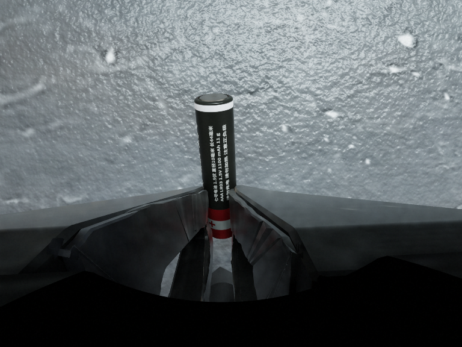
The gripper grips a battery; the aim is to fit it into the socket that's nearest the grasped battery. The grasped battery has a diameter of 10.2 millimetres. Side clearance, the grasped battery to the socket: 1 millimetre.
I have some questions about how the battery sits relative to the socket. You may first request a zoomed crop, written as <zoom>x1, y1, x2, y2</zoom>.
<zoom>70, 67, 350, 347</zoom>
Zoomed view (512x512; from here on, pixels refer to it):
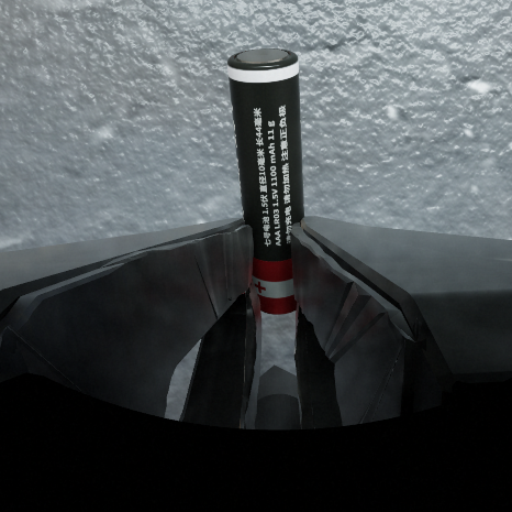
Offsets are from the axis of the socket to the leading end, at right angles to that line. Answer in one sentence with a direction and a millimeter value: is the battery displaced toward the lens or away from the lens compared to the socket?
It is displaced 2.0 mm toward the lens.
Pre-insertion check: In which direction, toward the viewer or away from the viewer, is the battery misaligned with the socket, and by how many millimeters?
Toward the viewer, 2.0 mm
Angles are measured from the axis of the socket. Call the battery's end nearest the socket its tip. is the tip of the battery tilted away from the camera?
yes
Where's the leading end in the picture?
(279, 302)
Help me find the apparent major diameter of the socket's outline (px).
61 px
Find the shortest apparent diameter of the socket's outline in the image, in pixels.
45 px
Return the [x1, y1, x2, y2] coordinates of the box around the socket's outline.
[247, 393, 307, 438]
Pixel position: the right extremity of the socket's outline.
(307, 412)
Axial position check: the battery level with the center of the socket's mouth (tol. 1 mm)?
No
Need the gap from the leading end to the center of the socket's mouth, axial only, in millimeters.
27.7 mm
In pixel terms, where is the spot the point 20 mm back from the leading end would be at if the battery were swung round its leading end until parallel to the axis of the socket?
(273, 199)
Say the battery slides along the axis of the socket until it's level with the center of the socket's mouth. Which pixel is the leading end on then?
(287, 421)
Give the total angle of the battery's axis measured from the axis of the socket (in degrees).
7°
